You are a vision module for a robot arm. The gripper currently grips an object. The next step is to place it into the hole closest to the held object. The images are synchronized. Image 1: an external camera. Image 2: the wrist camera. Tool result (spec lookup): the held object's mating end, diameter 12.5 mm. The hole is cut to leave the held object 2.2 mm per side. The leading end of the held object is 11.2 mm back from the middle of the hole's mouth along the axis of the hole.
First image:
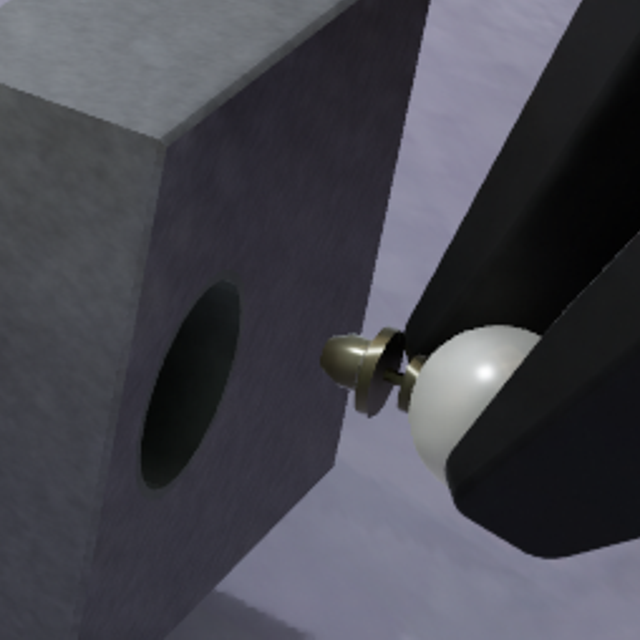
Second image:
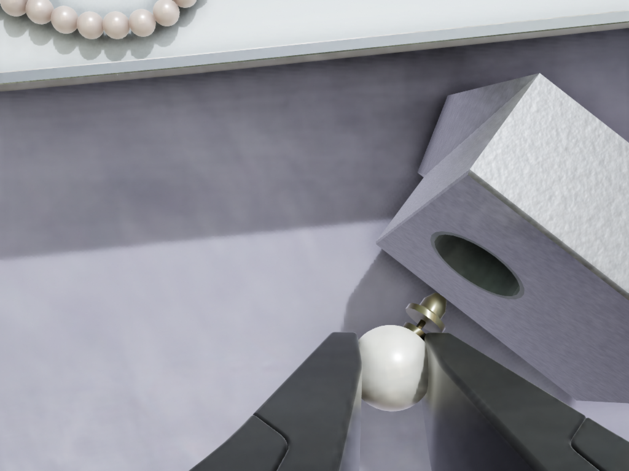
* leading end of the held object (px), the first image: (324, 351)
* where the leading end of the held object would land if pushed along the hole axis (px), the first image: (189, 301)
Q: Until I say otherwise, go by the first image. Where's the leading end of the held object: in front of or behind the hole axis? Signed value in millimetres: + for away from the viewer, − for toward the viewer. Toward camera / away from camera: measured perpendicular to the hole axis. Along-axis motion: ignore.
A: -7.7
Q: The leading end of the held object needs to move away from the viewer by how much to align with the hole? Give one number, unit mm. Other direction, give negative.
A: 7.7
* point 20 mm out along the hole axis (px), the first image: (430, 475)
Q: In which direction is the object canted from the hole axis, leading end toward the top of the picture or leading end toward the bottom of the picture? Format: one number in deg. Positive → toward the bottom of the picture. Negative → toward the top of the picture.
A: 0
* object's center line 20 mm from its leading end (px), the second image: (368, 399)
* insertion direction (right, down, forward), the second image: [0.59, -0.76, 0.26]
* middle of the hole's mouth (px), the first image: (191, 384)
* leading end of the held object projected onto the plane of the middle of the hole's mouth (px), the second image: (478, 242)
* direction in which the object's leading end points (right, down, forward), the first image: [-0.89, -0.30, 0.35]
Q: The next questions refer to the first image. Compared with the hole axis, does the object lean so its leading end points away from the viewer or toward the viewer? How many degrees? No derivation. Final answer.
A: away, 1 degree
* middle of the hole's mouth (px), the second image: (475, 265)
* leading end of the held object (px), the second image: (441, 296)
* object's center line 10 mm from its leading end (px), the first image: (448, 396)
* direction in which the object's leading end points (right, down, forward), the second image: [0.60, -0.76, 0.27]
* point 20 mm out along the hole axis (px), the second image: (412, 358)
